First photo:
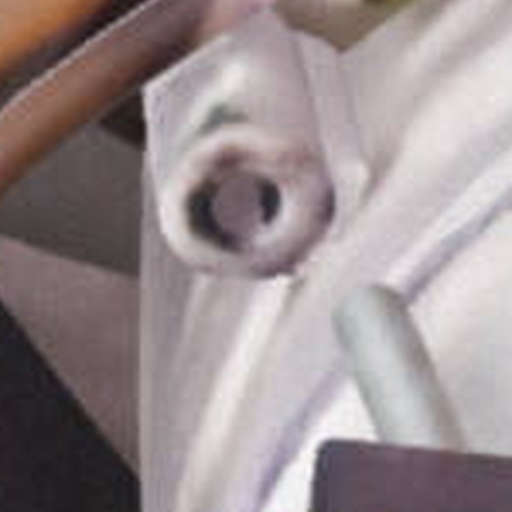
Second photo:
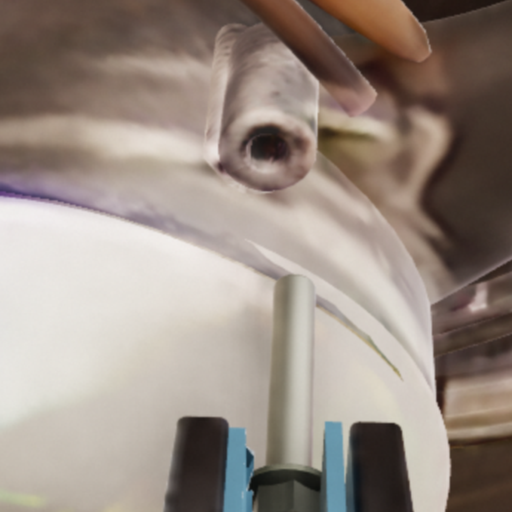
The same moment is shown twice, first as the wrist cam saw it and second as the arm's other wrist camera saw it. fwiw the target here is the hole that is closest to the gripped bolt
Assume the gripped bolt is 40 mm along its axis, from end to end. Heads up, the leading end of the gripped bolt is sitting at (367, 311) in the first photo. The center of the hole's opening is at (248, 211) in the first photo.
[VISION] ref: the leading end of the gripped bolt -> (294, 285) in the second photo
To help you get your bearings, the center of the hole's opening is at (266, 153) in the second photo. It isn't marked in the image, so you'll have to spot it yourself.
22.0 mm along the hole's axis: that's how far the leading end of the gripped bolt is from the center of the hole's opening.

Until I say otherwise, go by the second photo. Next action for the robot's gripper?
Swing the gripped bolt's back end 7° closer to the camera, pivoting on its leading end. Shift the gripped bolt 5.7 mm left and 6.4 mm closer to the camera. Then guide it straight in.
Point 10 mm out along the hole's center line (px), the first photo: (258, 278)
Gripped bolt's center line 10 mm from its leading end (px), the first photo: (400, 388)
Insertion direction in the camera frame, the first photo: [-0.15, -0.55, 0.82]
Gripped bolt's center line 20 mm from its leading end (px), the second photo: (291, 399)
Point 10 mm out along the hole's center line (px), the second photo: (262, 194)
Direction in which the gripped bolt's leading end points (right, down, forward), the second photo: [0.02, -0.77, 0.63]
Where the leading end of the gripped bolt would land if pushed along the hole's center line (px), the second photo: (301, 190)
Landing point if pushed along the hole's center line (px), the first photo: (333, 159)
